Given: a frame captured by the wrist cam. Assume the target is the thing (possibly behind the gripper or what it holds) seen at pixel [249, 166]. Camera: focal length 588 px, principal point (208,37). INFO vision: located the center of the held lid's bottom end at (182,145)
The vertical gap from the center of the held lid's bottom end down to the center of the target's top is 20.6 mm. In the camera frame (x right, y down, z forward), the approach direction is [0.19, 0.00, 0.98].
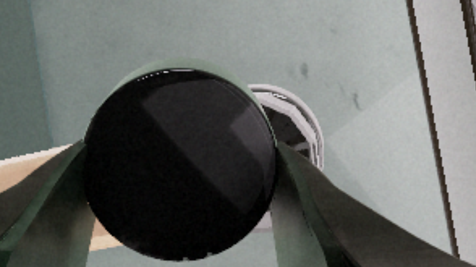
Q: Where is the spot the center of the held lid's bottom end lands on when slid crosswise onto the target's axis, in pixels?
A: (239,183)
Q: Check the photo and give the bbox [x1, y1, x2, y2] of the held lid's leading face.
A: [93, 57, 270, 230]
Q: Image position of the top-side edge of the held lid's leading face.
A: (181,57)
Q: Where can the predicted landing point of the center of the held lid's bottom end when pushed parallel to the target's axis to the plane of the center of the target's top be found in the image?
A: (198,132)
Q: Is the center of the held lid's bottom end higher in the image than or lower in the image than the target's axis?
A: higher
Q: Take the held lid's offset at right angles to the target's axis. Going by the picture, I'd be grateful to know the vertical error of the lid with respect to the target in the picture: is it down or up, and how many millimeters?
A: Up, 9.3 mm
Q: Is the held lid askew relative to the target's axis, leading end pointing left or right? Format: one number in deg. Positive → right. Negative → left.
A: -11
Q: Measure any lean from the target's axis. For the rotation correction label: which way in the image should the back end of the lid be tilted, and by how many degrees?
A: Left, 11°
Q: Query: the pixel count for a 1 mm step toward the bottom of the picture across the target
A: 3.5
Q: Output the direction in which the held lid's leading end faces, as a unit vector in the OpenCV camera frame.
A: [-0.01, -0.10, 1.00]
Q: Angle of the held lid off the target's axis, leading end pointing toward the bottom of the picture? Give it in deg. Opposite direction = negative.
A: -5
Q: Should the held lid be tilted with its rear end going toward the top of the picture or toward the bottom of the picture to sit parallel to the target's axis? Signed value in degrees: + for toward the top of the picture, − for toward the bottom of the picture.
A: +5
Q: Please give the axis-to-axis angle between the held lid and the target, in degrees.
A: 12
